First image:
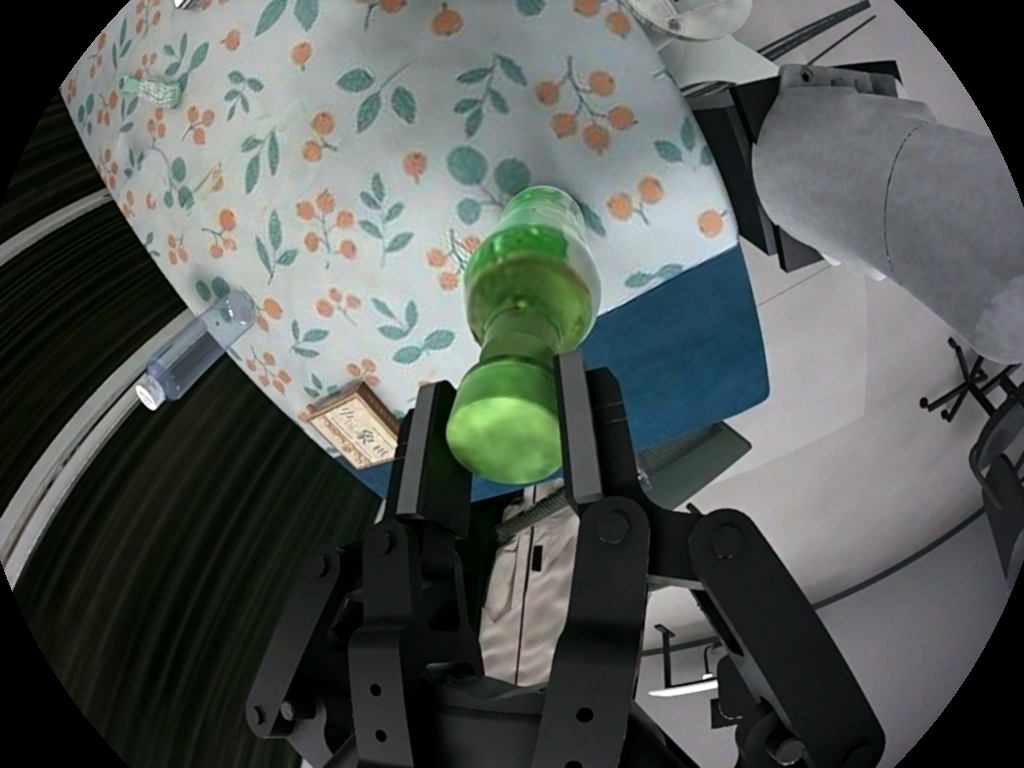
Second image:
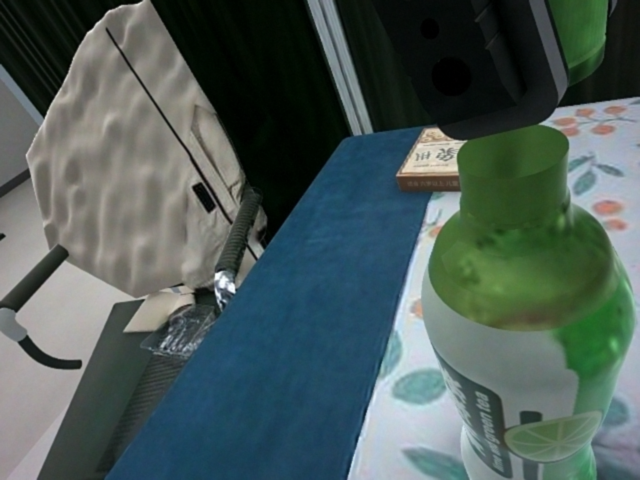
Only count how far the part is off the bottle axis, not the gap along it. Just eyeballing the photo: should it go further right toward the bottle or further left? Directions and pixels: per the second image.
It should go further left.
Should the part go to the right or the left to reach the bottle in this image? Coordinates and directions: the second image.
The left
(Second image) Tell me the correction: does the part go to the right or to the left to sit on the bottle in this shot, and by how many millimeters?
To the left, 2 millimeters
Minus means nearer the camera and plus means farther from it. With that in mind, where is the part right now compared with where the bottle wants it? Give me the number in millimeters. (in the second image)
-3 mm
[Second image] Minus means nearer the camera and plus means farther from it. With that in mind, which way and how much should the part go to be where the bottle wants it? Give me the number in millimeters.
+3 mm
